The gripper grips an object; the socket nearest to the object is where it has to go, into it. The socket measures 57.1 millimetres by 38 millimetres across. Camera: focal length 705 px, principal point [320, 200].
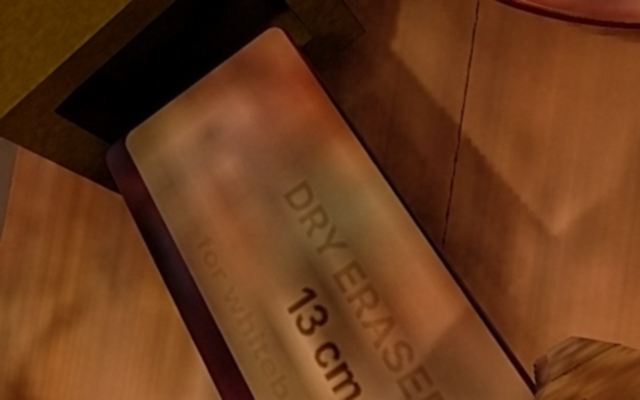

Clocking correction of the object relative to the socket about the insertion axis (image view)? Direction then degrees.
CCW 3.8 deg

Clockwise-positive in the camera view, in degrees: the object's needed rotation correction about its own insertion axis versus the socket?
-3.8°

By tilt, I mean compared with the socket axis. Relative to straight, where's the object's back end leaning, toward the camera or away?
It's leaning away from the camera.

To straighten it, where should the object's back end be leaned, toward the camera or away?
It should be leaned toward the camera.

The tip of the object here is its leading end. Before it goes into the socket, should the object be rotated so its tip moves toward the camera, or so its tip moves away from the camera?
It should be rotated so its tip moves away from the camera.

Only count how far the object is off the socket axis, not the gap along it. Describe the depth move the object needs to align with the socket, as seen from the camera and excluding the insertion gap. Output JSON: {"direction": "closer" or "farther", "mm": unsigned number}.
{"direction": "closer", "mm": 13.5}
